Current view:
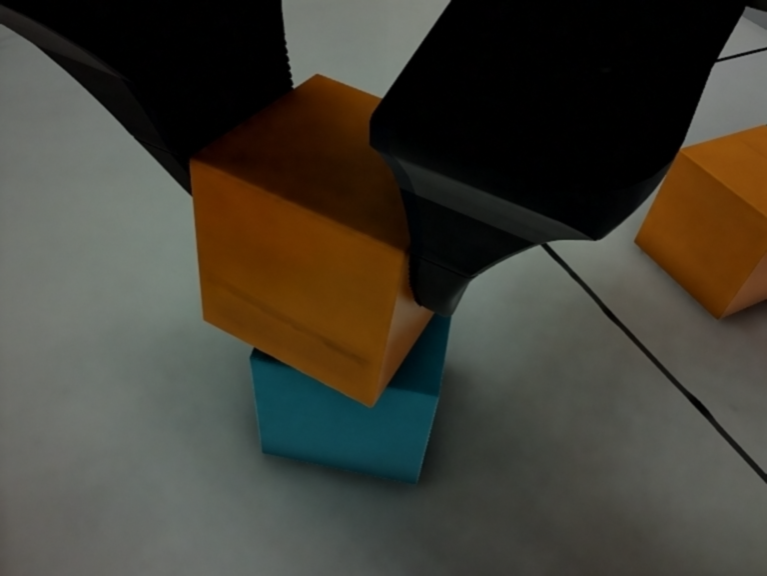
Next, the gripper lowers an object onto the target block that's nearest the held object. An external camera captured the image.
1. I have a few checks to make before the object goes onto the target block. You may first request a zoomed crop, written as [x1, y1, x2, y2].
[60, 90, 510, 540]
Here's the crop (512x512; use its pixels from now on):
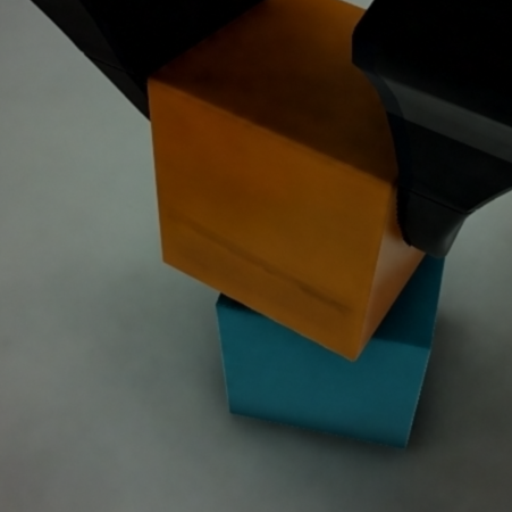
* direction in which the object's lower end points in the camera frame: [-0.14, 0.71, 0.69]
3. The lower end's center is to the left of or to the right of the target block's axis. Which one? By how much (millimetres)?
7 mm left
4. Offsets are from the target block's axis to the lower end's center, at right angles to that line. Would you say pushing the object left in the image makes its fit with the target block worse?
Yes
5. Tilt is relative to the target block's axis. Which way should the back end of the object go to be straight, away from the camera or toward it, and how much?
Toward the camera, 3 degrees.
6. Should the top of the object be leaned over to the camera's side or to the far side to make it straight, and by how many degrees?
To the camera's side, 3 degrees.
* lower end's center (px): (311, 243)
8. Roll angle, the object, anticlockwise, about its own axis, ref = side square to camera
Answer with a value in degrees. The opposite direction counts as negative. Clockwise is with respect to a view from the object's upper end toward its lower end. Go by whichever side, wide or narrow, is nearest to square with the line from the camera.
-25
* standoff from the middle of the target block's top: 3 mm
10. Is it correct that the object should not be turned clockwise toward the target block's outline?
Yes
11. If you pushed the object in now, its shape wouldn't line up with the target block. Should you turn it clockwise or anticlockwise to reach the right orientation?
Turn it anticlockwise.
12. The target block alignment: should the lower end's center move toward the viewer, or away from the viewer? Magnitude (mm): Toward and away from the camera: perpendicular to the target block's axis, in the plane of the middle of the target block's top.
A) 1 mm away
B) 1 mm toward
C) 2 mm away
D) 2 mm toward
C
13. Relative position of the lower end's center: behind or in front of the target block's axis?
in front
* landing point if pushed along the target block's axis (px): (311, 254)
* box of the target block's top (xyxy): [213, 162, 455, 351]
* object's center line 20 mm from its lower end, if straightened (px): (313, 167)
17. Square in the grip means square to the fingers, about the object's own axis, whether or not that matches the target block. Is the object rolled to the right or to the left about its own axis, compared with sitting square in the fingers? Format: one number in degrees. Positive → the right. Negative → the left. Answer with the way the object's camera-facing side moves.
-1
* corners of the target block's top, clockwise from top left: (273, 162), (455, 196), (432, 351), (213, 306)
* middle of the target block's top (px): (344, 246)
